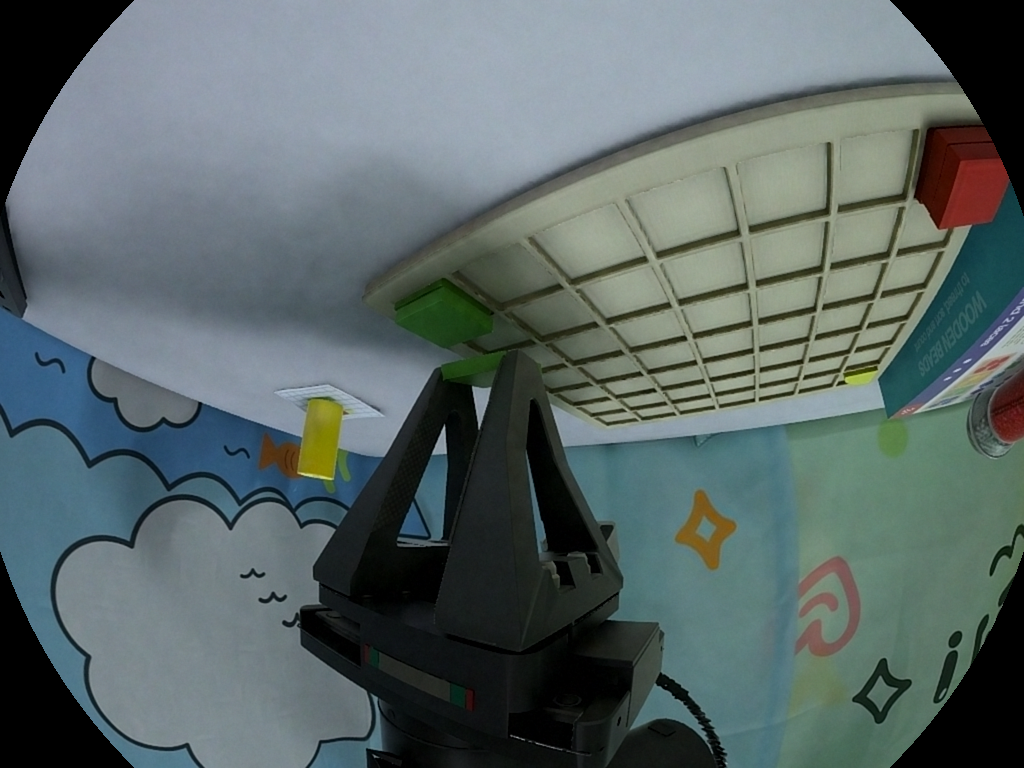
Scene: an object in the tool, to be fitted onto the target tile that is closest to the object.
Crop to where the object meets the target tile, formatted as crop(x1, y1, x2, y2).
crop(270, 150, 630, 510)
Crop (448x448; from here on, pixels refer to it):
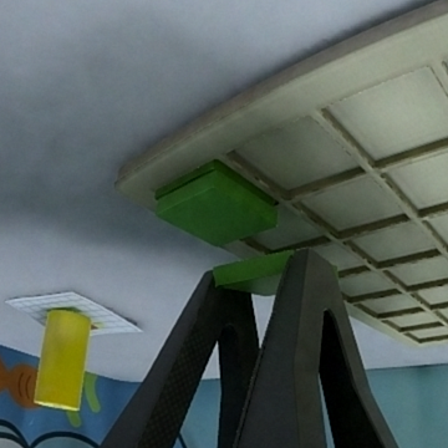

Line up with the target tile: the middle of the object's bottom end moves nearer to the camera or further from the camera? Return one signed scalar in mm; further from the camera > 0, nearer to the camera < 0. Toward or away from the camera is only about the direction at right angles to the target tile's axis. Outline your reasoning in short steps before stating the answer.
Leading end at (276, 266), target tile at (215, 221)
Gap along the axis ≈ 11.7 mm
Pushed straight on, it lands at (279, 228)
Its miss has a component of 0.9 px further from the camera
Scale that way ≈ 1.68 px/mm
Offset = 0.9 / 1.68 = 0.5 mm
=> -0.5

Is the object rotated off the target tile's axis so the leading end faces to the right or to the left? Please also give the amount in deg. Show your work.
Leading end at (276, 266)
10 mm back along its center line: (279, 302)
If it were straight, that would be at (274, 300)
The difference has a component of 5.2 px to the right
At about 3.74 px/mm, that's 5.2 / 3.74 = 1.4 mm
Its back end leans asin(1.4 / 10) = 8° that way, so its leading end points to the left
=> 8° left

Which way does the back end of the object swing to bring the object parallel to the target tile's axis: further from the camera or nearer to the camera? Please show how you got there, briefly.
Leading end at (276, 266)
10 mm back along its center line: (279, 302)
If it were straight, that would be at (274, 300)
The difference has a component of 2.1 px further from the camera
At about 1.26 px/mm, that's 2.1 / 1.26 = 1.7 mm
Its back end leans asin(1.7 / 10) = 10° that way, so its leading end points nearer to the camera
=> Nearer

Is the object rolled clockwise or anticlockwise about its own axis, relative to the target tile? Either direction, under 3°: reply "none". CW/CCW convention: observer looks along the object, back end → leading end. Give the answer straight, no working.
Clockwise

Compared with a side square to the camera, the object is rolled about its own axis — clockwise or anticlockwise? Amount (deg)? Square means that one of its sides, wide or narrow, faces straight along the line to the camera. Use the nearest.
32° anticlockwise

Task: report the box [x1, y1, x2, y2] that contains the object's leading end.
[212, 248, 338, 279]

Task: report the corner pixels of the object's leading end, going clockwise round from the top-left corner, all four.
(212, 266), (293, 248), (338, 266), (264, 279)

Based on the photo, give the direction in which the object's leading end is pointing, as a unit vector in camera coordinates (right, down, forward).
[-0.07, -0.98, 0.17]

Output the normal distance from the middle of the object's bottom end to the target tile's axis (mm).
18.3
